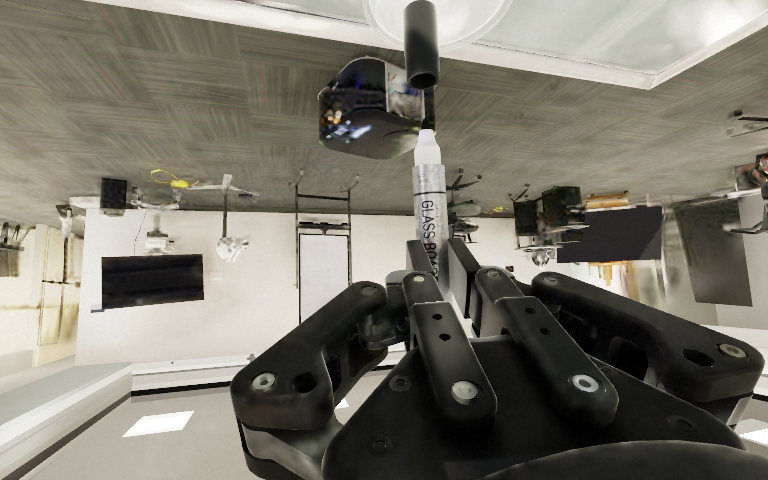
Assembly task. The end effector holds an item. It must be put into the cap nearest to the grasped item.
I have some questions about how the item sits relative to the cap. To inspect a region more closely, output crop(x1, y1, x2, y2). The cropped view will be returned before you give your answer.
crop(340, 40, 490, 190)
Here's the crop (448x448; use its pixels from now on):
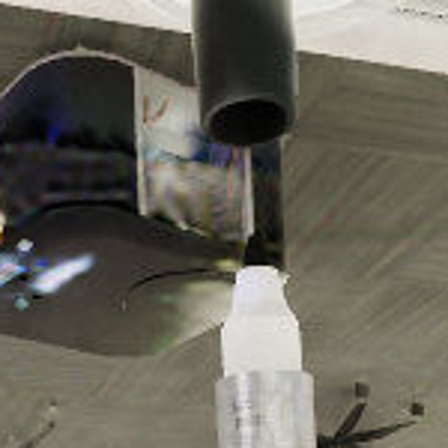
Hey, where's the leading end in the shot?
(254, 233)
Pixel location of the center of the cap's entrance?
(248, 123)
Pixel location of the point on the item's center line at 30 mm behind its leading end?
(265, 416)
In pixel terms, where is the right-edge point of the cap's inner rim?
(289, 118)
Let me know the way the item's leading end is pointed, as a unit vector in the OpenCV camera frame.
[-0.06, -1.00, 0.03]
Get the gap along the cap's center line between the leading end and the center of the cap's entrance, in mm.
20.4 mm
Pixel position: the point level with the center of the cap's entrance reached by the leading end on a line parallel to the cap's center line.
(247, 117)
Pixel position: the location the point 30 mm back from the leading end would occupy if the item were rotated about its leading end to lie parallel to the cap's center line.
(264, 411)
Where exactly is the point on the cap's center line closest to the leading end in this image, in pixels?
(254, 238)
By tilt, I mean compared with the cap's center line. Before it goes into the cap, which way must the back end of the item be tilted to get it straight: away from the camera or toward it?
The back end must be tilted 6° toward the camera.
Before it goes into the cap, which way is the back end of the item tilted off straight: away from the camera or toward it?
The back end is tilted 6° away from the camera.
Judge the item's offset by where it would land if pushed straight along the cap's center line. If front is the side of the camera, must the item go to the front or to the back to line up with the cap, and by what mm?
To the back, 1.7 mm.
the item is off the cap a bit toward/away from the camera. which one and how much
toward, 1.7 mm
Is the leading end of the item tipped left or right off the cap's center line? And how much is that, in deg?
0°
